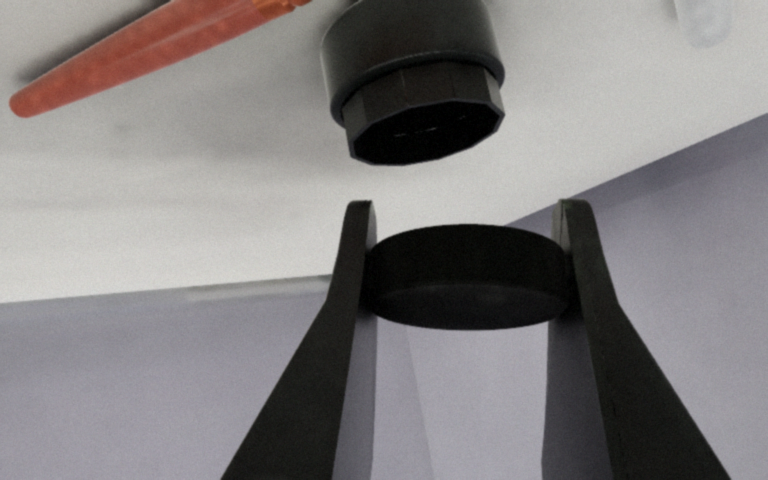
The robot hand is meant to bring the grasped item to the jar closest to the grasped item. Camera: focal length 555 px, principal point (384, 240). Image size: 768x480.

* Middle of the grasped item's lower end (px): (464, 259)
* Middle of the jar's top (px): (425, 136)
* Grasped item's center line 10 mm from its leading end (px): (464, 298)
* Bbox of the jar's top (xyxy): [348, 98, 503, 166]
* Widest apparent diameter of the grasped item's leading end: 195 px
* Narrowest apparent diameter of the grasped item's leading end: 64 px
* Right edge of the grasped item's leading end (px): (564, 256)
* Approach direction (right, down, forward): [-0.18, -0.96, 0.20]
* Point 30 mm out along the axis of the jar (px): (449, 247)
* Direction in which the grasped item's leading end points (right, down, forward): [0.04, -0.93, 0.35]

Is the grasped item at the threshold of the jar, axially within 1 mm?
No
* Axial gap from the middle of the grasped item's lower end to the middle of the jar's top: 33.5 mm
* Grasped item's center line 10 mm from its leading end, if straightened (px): (472, 298)

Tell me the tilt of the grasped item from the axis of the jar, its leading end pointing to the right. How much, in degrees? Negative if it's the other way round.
+11

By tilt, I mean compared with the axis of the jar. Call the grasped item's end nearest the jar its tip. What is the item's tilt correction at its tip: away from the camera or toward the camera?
The tip needs 11° toward the camera.
